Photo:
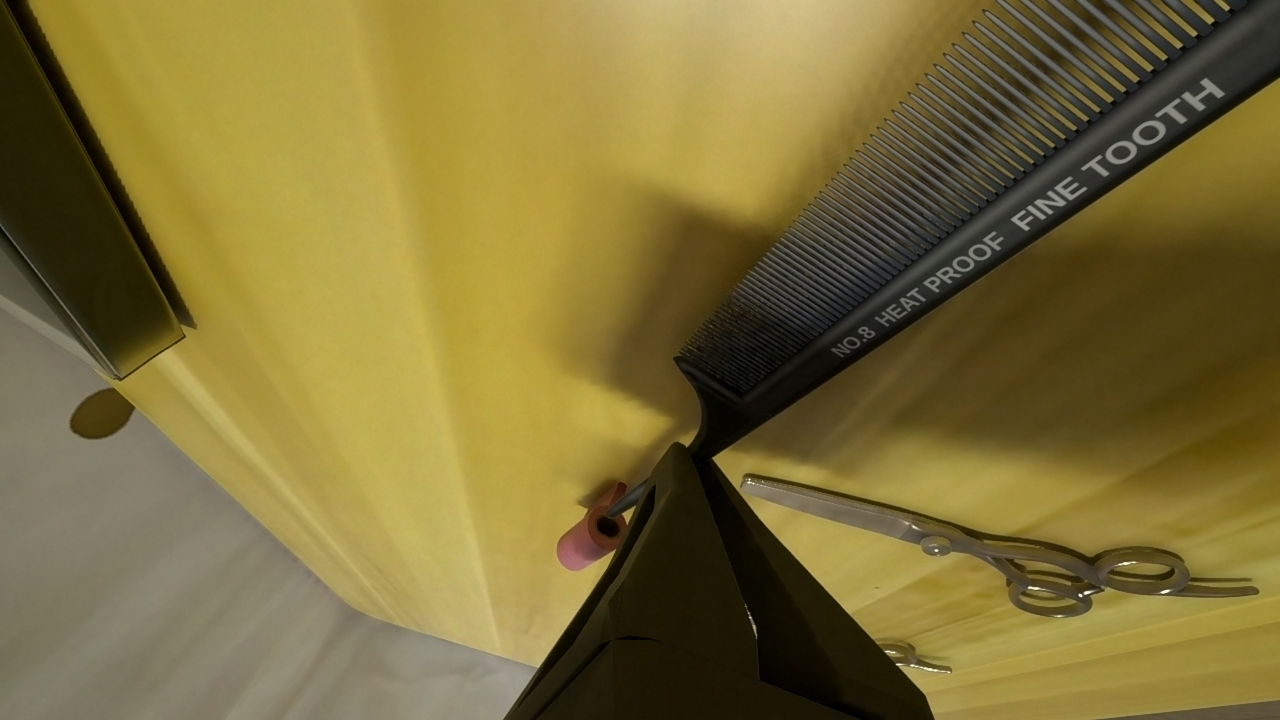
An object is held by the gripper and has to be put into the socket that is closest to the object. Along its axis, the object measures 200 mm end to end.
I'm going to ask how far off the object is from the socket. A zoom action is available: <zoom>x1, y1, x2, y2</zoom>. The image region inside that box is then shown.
<zoom>570, 460, 670, 560</zoom>
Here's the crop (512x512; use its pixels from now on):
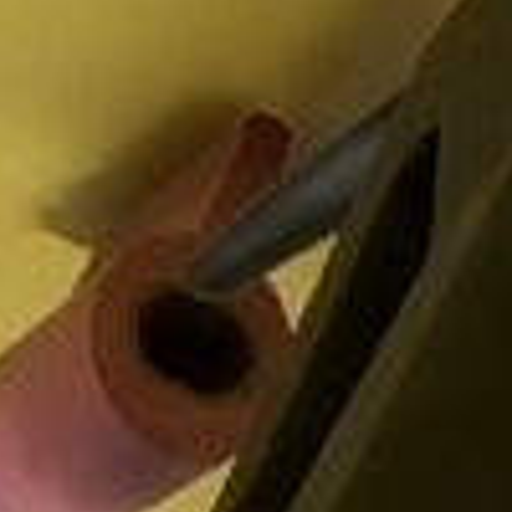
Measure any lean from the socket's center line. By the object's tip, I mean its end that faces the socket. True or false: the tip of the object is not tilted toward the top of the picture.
False
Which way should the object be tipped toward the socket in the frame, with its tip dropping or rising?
dropping
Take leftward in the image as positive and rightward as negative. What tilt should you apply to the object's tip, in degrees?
3°
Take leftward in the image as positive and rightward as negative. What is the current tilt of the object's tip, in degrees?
-3°
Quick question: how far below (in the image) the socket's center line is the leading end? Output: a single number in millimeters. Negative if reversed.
-3
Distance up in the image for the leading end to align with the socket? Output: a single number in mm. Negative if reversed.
-3
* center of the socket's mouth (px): (194, 343)
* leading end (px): (203, 283)
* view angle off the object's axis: 26°
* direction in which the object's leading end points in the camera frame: [-0.42, 0.50, 0.76]
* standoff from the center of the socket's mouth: 6 mm
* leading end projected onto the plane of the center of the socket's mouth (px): (173, 305)
